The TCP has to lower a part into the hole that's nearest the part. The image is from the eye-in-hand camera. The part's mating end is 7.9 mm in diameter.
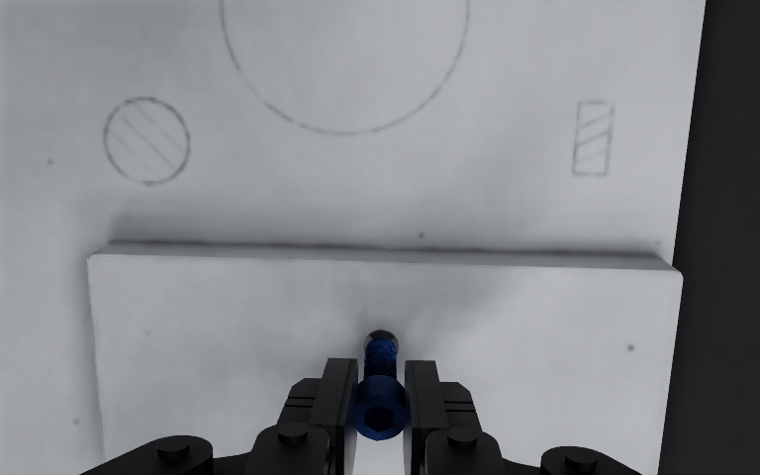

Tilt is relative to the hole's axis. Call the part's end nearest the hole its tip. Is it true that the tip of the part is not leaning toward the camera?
No
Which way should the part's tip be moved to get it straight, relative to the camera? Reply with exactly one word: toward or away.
away
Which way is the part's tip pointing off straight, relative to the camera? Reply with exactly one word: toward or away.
toward
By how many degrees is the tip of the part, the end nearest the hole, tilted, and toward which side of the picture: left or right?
2° to the left
